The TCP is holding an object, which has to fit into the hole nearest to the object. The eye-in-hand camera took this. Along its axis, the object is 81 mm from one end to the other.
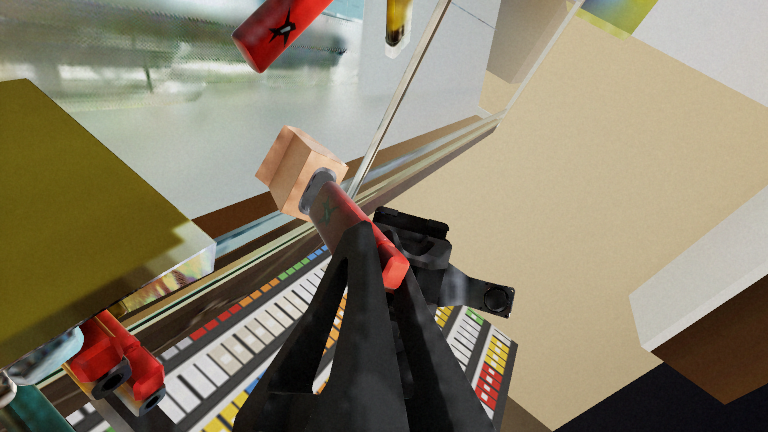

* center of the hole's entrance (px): (317,192)
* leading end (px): (323,200)
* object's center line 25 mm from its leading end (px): (337,220)
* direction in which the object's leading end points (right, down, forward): [-0.42, -0.42, 0.81]
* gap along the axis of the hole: 20.5 mm
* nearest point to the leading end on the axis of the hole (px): (328,205)
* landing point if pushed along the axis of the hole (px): (312,186)
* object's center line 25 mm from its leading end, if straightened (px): (338,220)
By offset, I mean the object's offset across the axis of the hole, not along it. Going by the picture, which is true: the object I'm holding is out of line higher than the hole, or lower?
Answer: higher
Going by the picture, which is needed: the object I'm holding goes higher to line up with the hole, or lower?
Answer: lower
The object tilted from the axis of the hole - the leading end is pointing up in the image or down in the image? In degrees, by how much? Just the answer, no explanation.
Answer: 0 degrees
